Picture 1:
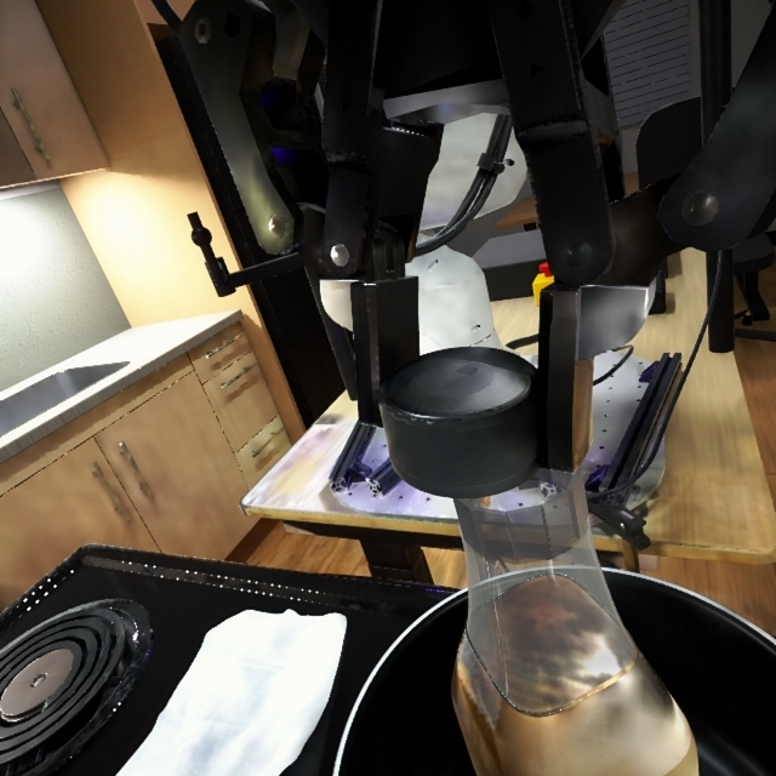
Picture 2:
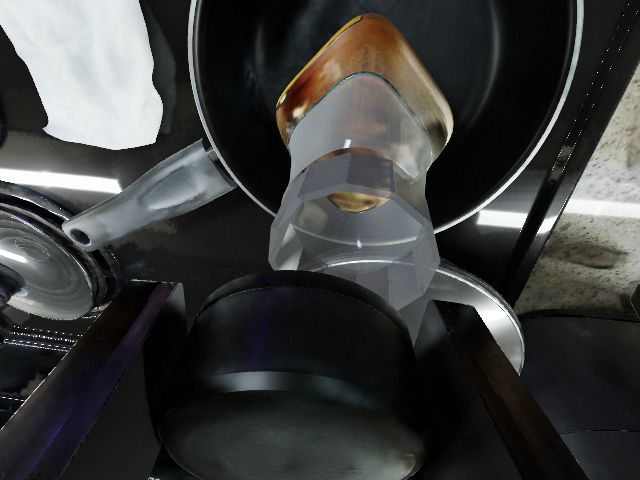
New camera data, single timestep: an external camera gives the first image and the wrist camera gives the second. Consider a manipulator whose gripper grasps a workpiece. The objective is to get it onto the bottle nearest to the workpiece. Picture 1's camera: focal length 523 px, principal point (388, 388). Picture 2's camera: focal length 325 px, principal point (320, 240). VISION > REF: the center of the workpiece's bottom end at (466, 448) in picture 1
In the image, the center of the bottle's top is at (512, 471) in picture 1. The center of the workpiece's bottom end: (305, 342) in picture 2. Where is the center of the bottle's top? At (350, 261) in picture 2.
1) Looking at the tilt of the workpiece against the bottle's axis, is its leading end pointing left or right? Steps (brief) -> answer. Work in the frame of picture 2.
Leading end at (305, 342)
10 mm back along its center line: (301, 394)
If it were straight, that would be at (294, 393)
The difference has a component of 6.7 px right
At about 6.11 px/mm, that's 6.7 / 6.11 = 1.1 mm
Its tail end leans asin(1.1 / 10) = 6° that way, so its leading end points left
So: left

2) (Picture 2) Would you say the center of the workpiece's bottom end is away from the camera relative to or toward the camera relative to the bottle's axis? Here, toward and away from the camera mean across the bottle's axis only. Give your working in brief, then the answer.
Picture 2: leading end at (305, 342), bottle at (350, 261)
Picture 1: leading end at (466, 448), bottle at (512, 471)
Let g be the gap along the axis, d the offset away from picture 2's camera, and s the offset to the right in picture 2
s ≈ -6.2 mm
In picture 2 it looks 16.2 mm out along the axis: 0.64 g + 0.77 d + 0.06 s = 16.2
In picture 1 it looks 7.4 mm out along the axis: 0.82 g - 0.53 d - 0.23 s = 7.4
Solving: g = 13.8 mm, d = 10.1 mm
So: away

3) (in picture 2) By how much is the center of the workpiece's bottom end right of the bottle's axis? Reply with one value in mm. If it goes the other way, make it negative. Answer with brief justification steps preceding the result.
Leading end at (305, 342), bottle at (350, 261)
Gap along the axis ≈ 13.8 mm
Pushed straight on, it lands at (316, 291)
Its miss has a component of 29.2 px left
Scale that way ≈ 4.71 px/mm
Offset = 29.2 / 4.71 = 6.2 mm
So: -6.2
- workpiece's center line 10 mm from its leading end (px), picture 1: (461, 413)
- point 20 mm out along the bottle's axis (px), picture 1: (498, 406)
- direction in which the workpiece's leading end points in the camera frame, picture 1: [0.17, 0.88, 0.44]
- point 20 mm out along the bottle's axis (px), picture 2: (342, 343)
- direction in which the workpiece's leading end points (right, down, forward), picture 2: [0.03, -0.58, 0.81]
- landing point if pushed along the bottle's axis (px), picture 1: (477, 492)
